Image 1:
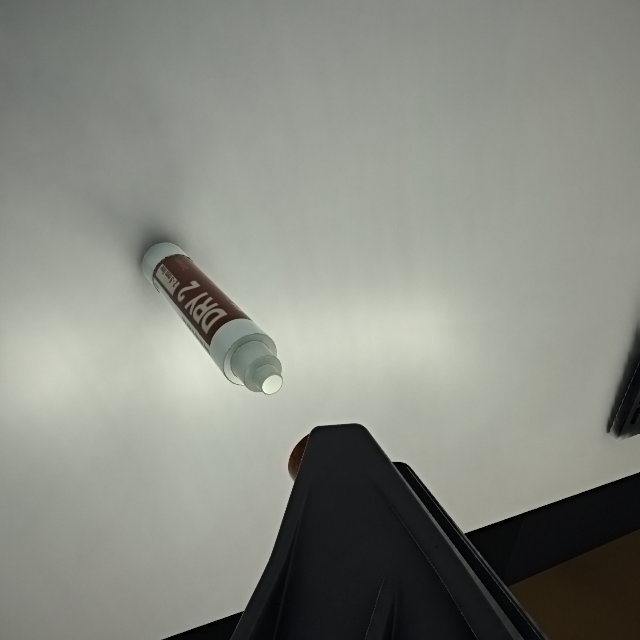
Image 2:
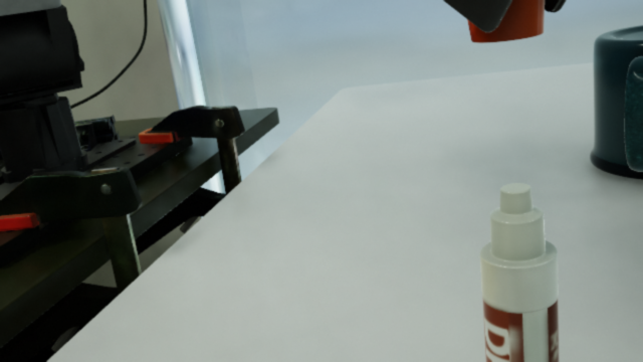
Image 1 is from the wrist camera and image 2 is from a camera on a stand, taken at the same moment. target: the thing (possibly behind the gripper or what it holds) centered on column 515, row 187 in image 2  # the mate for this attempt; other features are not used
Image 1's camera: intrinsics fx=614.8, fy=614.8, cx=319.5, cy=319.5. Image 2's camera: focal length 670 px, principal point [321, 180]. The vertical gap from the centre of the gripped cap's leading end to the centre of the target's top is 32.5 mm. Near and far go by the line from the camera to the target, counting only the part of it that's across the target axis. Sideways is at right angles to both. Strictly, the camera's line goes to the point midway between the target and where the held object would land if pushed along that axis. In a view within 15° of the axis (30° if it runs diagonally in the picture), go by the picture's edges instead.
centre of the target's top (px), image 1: [272, 384]
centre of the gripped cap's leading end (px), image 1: [316, 456]
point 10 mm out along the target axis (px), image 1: [289, 403]
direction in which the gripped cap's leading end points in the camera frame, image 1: [-0.49, -0.40, 0.77]
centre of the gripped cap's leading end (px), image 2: [507, 37]
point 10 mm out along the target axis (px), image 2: [512, 144]
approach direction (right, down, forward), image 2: [0.14, 0.95, 0.29]
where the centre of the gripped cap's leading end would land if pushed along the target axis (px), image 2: [515, 180]
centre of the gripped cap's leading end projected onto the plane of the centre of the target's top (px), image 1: [255, 386]
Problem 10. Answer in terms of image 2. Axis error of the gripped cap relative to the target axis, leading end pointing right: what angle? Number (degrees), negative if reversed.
0
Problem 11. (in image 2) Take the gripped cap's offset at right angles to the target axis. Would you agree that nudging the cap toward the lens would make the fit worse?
No
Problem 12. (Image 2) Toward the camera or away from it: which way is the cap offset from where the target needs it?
Away
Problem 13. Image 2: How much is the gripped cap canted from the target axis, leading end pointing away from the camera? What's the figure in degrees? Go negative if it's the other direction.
-1
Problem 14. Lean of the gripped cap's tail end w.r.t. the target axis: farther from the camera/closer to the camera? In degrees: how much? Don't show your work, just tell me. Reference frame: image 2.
1° farther
